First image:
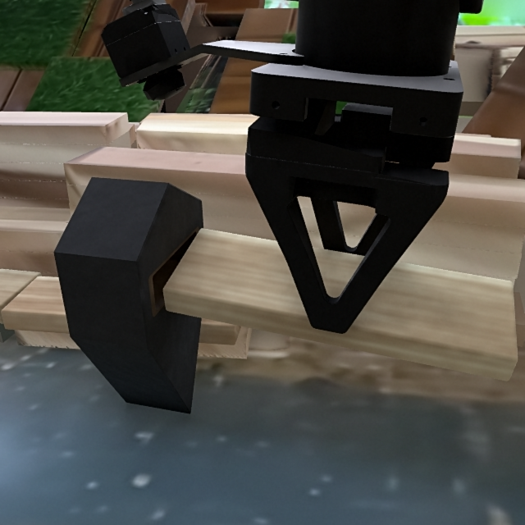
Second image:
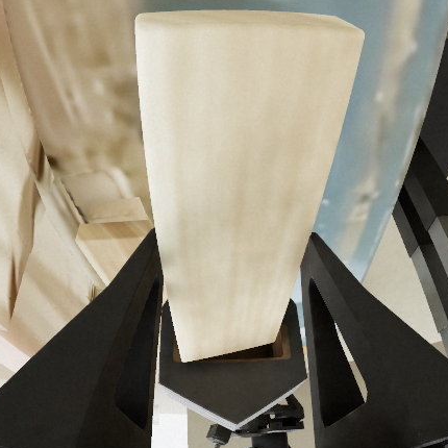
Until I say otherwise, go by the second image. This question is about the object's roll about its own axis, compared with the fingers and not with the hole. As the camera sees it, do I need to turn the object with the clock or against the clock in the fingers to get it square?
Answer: with
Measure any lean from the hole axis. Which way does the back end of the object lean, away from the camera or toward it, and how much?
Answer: Away from the camera, 4 degrees.
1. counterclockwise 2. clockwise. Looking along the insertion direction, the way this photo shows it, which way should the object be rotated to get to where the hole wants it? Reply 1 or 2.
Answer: 2
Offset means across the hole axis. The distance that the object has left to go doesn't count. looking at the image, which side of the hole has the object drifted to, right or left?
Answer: left
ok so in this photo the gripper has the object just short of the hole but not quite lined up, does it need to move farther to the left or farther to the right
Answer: farther to the right
